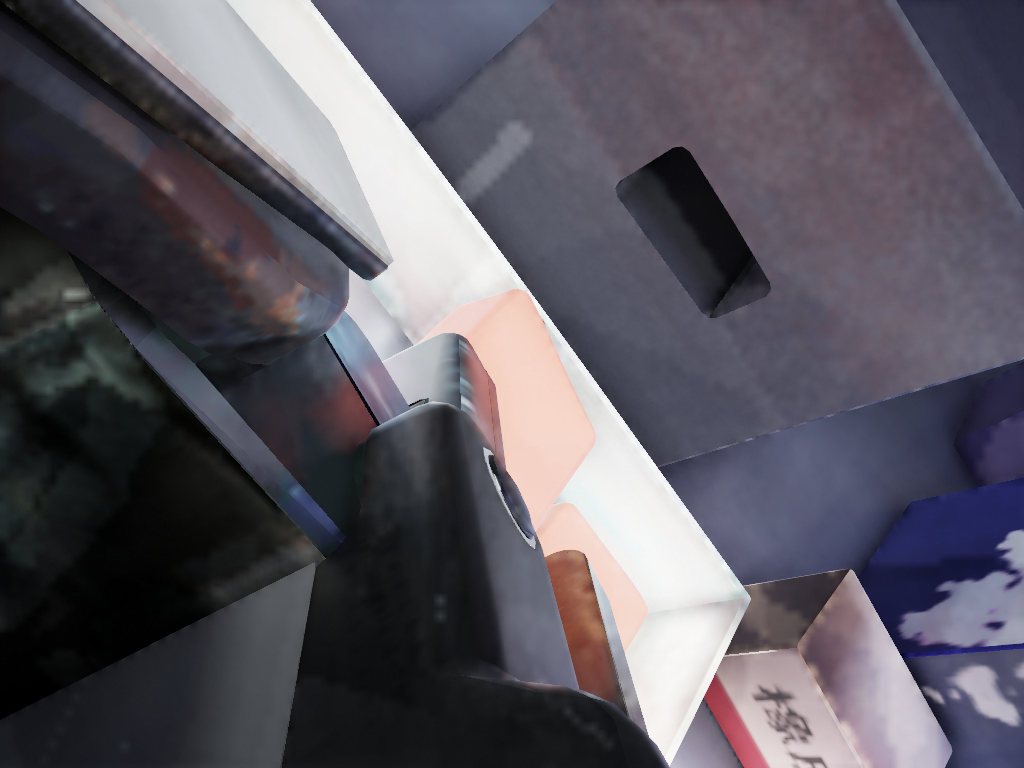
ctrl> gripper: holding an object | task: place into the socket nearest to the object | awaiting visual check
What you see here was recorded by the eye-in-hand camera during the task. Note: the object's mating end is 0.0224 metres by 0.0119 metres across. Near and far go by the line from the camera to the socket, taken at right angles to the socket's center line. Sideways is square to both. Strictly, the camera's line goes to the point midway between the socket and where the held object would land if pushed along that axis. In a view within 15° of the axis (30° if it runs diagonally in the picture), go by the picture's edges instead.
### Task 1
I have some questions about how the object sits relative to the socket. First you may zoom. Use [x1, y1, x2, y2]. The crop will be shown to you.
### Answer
[410, 70, 880, 540]
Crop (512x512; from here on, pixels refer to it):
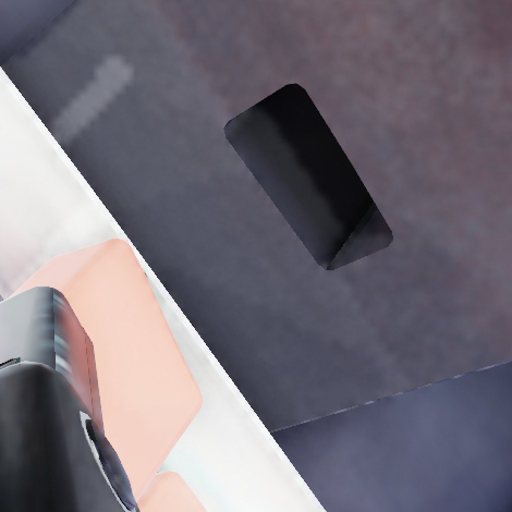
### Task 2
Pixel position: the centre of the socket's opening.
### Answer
(311, 181)
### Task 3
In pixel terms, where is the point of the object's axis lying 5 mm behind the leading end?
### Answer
(113, 351)
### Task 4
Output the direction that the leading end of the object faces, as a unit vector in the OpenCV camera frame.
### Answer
[0.46, -0.55, 0.70]
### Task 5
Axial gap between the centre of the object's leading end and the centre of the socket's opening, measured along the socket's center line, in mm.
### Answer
30.9 mm
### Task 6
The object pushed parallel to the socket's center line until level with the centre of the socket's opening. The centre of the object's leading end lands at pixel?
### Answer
(251, 192)
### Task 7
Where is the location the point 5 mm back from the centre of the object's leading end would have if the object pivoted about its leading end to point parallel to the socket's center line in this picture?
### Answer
(111, 353)
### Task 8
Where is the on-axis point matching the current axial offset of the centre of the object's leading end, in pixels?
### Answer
(198, 321)
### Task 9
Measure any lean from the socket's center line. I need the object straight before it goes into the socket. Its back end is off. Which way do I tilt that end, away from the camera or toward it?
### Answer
Away from the camera.
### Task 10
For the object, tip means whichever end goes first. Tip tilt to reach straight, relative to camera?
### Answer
4.6° toward the camera.
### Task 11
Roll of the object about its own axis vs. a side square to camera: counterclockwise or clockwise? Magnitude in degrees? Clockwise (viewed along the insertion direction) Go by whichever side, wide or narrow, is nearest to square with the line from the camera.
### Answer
Clockwise, 28.2°
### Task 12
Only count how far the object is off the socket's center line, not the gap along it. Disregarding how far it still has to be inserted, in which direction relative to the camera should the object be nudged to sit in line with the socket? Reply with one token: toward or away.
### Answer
toward
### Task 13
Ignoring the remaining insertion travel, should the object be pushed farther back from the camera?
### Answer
No.
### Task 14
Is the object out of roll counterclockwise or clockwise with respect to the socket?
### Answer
Clockwise
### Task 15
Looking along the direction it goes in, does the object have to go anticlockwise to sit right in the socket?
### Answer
Yes
